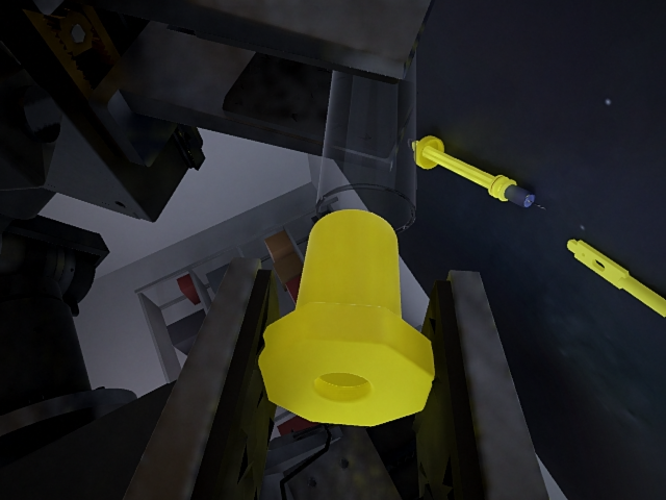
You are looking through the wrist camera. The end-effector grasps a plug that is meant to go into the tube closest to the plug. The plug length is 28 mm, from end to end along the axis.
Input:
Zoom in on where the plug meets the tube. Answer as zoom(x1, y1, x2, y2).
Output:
zoom(150, 110, 450, 410)
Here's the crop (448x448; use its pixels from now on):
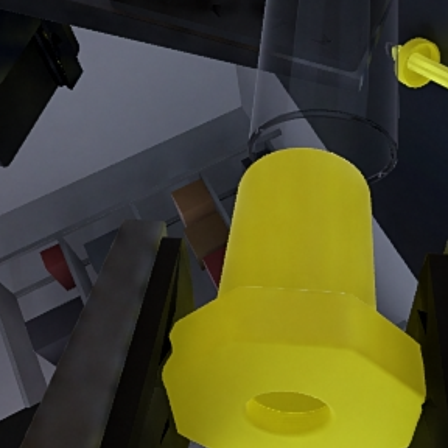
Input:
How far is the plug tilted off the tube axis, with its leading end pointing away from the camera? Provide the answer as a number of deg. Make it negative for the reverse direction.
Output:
19
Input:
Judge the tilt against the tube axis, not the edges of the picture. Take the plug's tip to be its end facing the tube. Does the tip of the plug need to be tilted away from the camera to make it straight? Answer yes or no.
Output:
no
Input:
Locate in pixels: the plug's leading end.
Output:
(303, 197)
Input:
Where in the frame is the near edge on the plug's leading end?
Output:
(306, 145)
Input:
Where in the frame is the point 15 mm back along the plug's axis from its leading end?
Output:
(296, 295)
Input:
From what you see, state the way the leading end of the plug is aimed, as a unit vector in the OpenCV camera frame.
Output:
[0.08, -0.70, 0.71]
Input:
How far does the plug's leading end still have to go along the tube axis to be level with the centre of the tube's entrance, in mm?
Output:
6 mm
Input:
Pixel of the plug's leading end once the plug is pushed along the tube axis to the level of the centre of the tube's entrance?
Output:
(306, 155)
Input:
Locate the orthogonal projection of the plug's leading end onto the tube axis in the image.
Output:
(319, 198)
